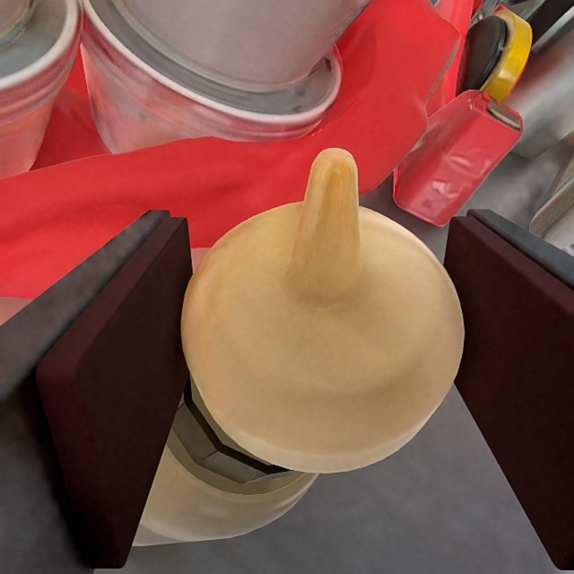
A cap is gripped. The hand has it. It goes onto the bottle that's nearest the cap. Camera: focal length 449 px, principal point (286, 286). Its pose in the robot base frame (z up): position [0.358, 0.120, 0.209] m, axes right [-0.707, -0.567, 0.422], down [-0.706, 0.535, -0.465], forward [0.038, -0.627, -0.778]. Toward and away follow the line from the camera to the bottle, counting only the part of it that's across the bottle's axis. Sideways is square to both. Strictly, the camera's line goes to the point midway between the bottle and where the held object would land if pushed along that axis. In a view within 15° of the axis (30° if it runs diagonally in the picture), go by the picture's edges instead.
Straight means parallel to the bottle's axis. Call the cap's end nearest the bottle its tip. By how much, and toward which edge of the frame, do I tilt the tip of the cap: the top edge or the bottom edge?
19.1° toward the top edge

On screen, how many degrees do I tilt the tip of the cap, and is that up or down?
19.1°, up

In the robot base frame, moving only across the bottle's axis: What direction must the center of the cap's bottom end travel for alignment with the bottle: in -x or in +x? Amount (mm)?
+x, 1.5 mm

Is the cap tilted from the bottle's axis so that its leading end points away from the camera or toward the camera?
away

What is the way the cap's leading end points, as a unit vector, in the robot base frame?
[-0.37, -0.23, -0.90]

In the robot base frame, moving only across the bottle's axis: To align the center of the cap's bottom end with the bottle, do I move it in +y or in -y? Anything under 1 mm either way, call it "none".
+y

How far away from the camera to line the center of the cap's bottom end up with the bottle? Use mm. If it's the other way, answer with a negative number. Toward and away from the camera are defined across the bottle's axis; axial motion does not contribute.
-3.1

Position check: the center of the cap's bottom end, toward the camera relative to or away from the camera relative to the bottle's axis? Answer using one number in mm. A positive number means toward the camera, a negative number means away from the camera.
-3.1

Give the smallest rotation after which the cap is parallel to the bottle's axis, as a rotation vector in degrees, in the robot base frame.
[14, -22, 0]
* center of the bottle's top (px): (275, 370)
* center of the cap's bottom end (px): (317, 345)
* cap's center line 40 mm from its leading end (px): (334, 166)
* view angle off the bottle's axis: 30.6 deg
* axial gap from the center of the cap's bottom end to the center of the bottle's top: 11.2 mm
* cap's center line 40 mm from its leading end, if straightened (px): (499, 205)
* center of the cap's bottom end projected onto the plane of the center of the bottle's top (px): (289, 366)
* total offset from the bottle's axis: 3.2 mm
